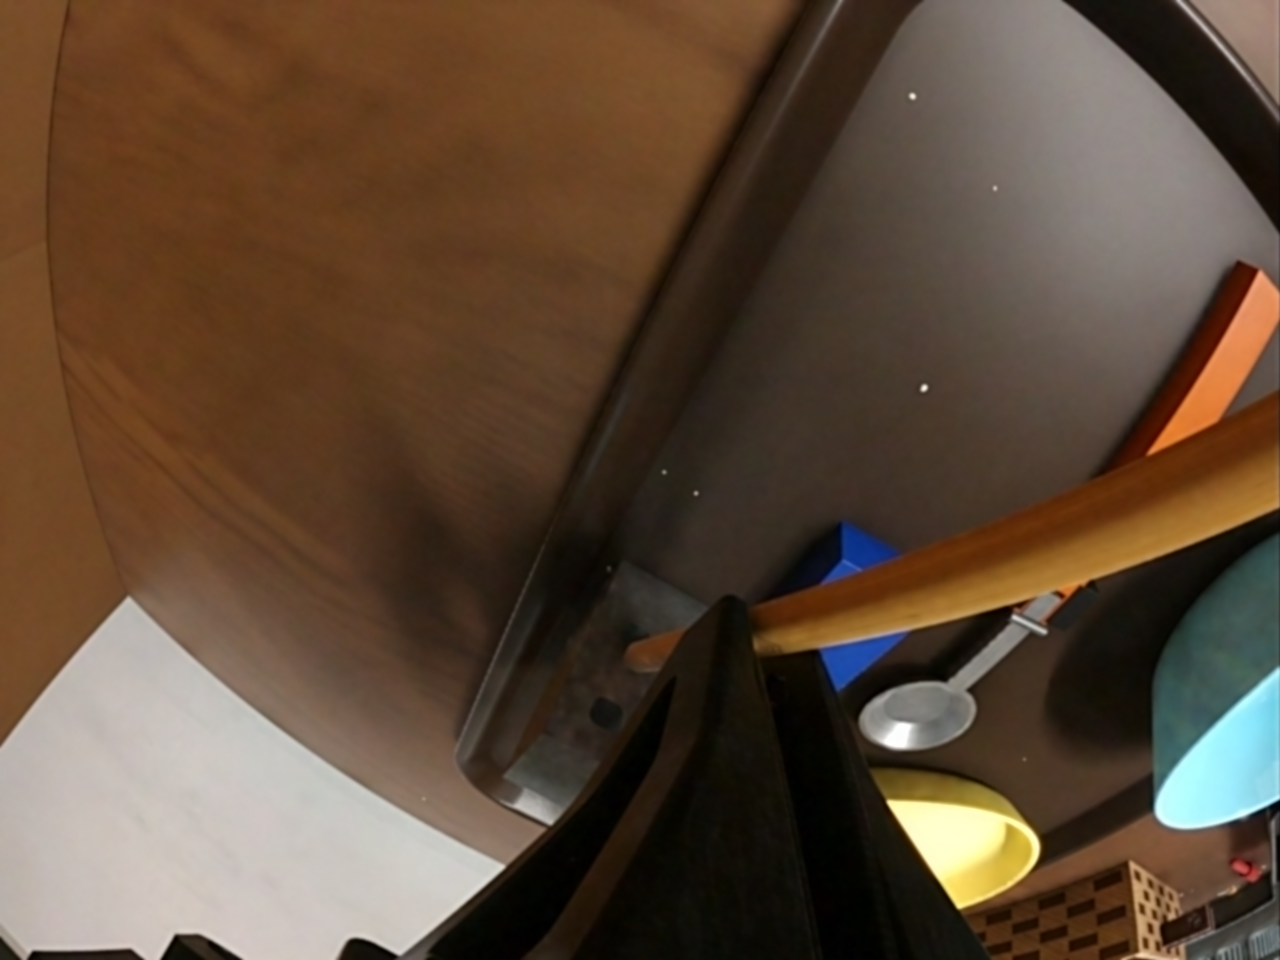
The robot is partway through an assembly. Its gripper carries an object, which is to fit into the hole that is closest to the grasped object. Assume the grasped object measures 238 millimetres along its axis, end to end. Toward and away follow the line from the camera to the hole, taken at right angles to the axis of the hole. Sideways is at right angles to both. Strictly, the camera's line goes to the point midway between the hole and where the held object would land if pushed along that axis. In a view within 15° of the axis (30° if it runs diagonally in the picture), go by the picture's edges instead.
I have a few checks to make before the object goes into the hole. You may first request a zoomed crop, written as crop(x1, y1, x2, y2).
crop(570, 590, 730, 750)
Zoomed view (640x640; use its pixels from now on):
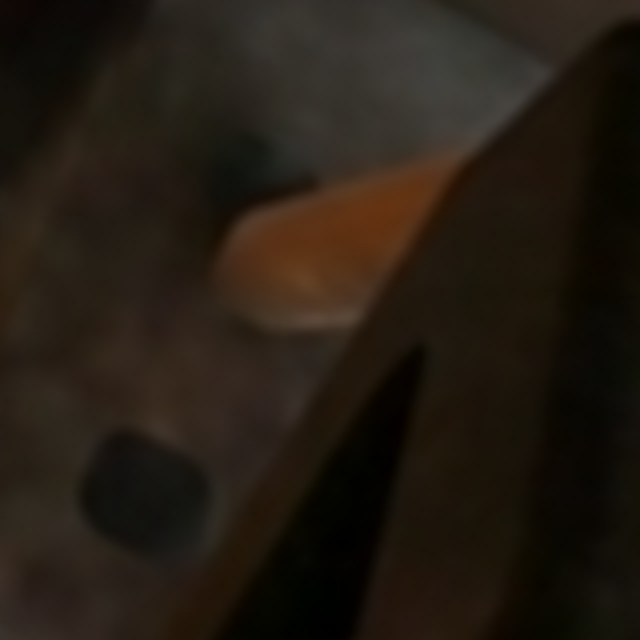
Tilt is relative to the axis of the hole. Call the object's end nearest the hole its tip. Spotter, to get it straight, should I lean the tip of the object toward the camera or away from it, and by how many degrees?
Toward the camera, 25°
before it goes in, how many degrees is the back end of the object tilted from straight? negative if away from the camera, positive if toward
+25°
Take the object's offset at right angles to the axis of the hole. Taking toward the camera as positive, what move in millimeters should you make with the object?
-7.0 mm
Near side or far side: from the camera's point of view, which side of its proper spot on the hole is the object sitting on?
Near side
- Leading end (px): [266, 271]
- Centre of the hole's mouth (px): [262, 188]
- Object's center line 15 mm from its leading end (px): [341, 257]
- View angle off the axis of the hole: 40°
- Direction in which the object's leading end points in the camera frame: [-0.29, 0.35, 0.89]
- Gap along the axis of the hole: 2.2 mm
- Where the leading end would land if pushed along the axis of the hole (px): [251, 287]
